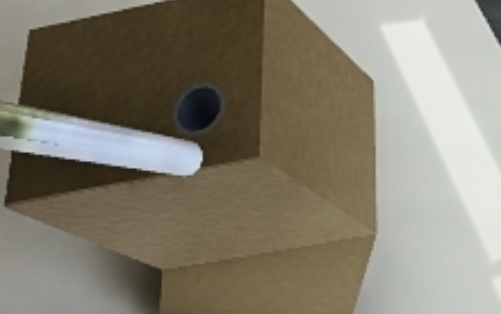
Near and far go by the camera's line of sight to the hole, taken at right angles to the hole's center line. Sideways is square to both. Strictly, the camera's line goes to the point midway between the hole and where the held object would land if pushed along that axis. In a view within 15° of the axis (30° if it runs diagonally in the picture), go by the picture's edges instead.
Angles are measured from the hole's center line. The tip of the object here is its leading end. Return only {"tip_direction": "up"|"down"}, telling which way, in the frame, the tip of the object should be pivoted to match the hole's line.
{"tip_direction": "down"}
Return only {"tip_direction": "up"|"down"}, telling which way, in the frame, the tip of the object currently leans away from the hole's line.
{"tip_direction": "up"}
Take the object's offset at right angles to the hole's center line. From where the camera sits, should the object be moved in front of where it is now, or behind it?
behind
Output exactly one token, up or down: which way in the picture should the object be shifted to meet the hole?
up
